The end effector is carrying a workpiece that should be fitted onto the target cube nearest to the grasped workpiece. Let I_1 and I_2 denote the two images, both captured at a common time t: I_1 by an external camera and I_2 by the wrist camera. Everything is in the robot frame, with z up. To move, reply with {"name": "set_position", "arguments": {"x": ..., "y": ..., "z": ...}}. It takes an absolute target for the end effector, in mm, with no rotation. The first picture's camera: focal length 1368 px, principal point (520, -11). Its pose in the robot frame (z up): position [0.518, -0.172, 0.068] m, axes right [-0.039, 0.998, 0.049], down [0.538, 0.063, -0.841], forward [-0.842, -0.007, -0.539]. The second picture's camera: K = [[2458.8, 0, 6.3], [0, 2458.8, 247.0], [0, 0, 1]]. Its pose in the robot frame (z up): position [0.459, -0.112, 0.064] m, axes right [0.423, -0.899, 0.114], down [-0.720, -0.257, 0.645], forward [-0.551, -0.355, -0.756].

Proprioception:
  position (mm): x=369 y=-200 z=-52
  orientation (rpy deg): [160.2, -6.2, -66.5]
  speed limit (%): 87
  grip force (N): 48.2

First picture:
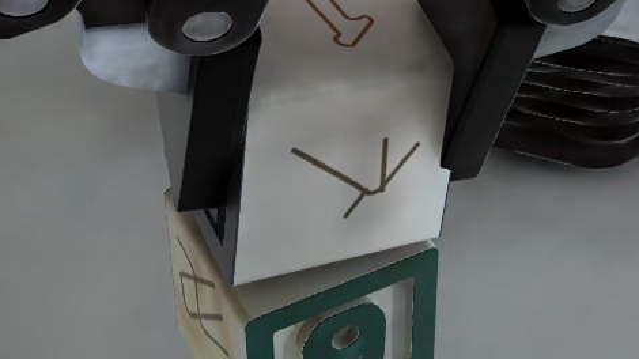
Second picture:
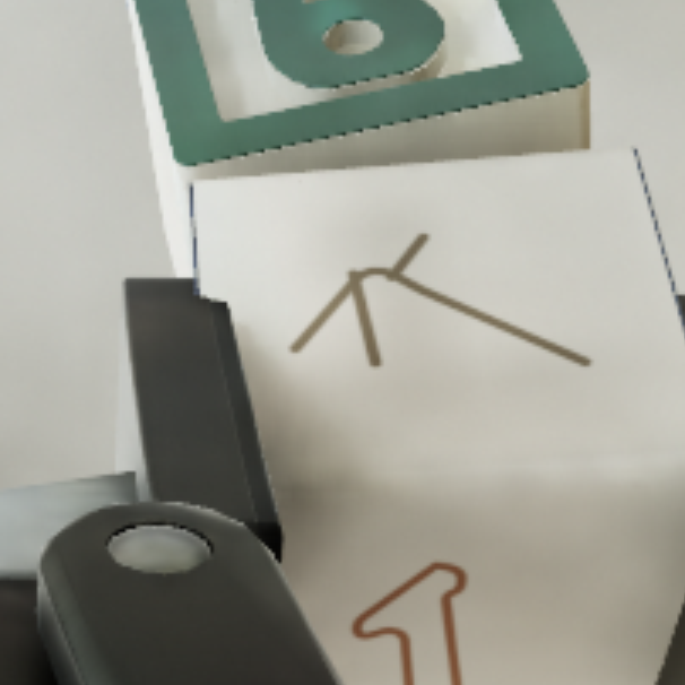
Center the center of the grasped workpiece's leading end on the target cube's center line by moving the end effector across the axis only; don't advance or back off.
{"name": "set_position", "arguments": {"x": 369, "y": -200, "z": -52}}

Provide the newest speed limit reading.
87%
